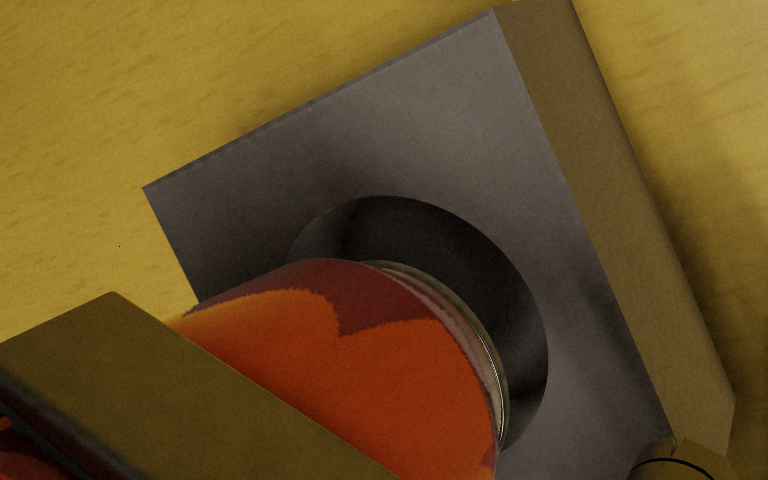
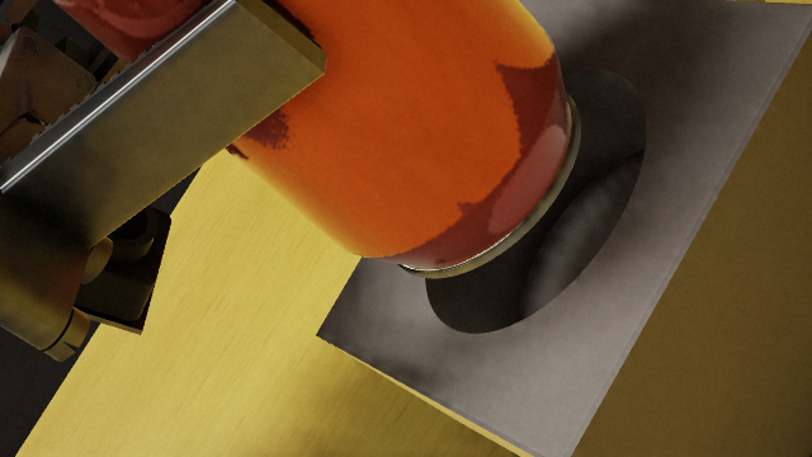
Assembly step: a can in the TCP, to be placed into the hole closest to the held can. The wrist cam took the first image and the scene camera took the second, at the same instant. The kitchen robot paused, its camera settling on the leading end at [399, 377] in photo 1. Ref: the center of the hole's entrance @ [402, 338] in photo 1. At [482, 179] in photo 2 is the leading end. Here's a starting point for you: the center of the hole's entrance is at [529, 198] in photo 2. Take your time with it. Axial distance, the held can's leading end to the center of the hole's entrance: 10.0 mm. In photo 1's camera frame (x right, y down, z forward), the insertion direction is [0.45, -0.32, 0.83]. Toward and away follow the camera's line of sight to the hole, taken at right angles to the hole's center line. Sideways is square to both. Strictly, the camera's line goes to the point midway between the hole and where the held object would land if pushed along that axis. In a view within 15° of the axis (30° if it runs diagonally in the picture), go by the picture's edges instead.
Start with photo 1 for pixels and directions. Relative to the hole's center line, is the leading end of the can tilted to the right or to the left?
Right

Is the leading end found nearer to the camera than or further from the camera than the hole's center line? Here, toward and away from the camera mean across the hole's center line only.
Further

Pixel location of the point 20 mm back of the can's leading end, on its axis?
[342, 417]

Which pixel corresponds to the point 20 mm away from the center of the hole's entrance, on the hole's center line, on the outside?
[361, 379]

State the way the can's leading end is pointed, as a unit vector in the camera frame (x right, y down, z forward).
[0.57, -0.27, 0.78]

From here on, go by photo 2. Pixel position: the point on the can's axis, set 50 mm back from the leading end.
[336, 36]

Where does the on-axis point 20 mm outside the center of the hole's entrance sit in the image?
[465, 152]

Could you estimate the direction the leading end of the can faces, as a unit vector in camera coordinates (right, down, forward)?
[0.62, 0.57, 0.54]

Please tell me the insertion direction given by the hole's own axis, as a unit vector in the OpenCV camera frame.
[0.73, 0.49, 0.47]

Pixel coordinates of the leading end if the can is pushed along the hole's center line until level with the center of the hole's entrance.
[513, 201]

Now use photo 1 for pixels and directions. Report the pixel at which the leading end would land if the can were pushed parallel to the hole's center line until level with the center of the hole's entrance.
[418, 356]

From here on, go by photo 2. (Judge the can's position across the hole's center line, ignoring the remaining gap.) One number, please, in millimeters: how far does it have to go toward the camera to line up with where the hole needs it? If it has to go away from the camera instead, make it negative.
+4.7 mm

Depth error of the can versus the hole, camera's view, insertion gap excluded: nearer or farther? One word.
farther
